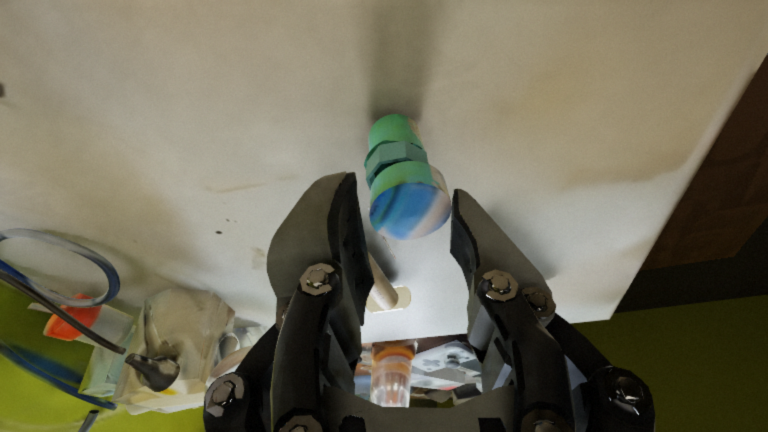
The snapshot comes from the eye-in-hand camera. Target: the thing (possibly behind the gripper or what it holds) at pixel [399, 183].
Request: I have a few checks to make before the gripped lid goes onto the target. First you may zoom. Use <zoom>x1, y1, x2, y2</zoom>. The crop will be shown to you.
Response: <zoom>340, 130, 480, 270</zoom>
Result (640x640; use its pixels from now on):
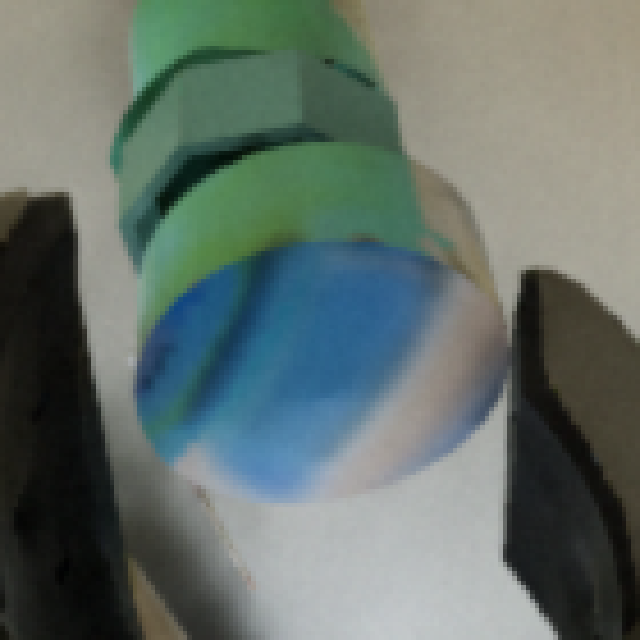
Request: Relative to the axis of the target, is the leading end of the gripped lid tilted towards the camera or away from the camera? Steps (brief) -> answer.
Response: Leading end at (308, 285)
10 mm back along its center line: (311, 363)
If it were straight, that would be at (313, 370)
The difference has a component of 7.0 px towards the camera
At about 7.57 px/mm, that's 7.0 / 7.57 = 0.9 mm
Its tail end leans asin(0.9 / 10) = 5° that way, so its leading end points away from the camera
=> Away
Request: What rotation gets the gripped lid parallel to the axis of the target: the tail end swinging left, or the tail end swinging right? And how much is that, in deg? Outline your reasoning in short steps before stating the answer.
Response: Leading end at (308, 285)
10 mm back along its center line: (311, 363)
If it were straight, that would be at (313, 370)
The difference has a component of 1.8 px left
At about 11.76 px/mm, that's 1.8 / 11.76 = 0.2 mm
Its tail end leans asin(0.2 / 10) = 1° that way, so its leading end points right
=> 1° right
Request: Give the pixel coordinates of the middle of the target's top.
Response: (269, 244)
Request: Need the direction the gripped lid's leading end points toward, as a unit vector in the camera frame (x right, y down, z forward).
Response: [0.03, -0.71, 0.70]
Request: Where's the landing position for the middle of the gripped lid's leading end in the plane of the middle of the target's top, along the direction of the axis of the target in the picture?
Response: (306, 243)
